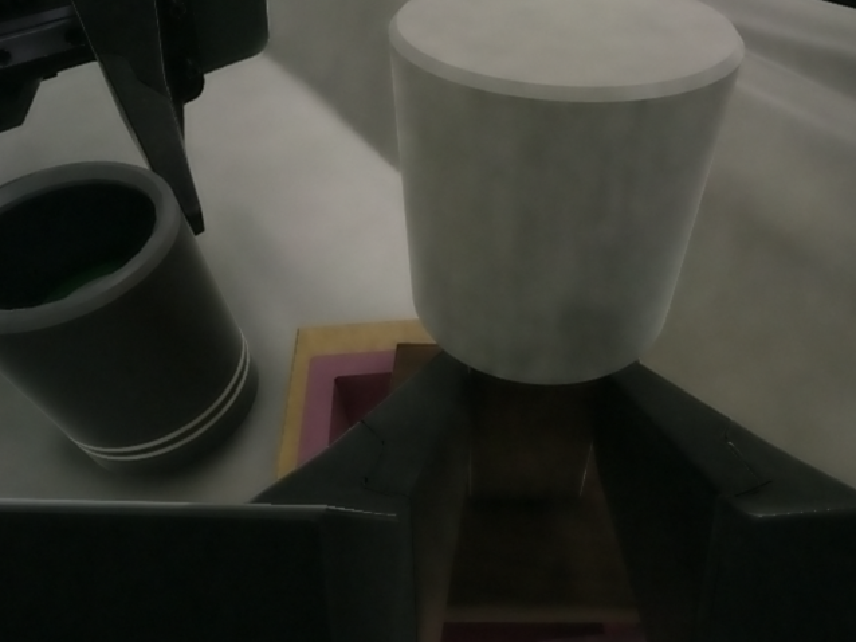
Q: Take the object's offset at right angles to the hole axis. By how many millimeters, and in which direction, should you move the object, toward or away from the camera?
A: 1.6 mm toward the camera
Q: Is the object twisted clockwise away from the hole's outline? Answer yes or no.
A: Yes
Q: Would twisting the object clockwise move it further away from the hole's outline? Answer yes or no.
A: Yes
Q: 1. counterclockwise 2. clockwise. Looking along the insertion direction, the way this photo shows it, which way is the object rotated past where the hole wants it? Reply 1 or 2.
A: 2
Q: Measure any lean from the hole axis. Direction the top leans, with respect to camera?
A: Away from the camera.
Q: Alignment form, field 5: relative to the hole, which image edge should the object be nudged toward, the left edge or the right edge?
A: Left edge
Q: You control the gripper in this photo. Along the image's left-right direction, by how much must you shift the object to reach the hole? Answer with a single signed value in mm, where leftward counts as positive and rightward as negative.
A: +12.4 mm
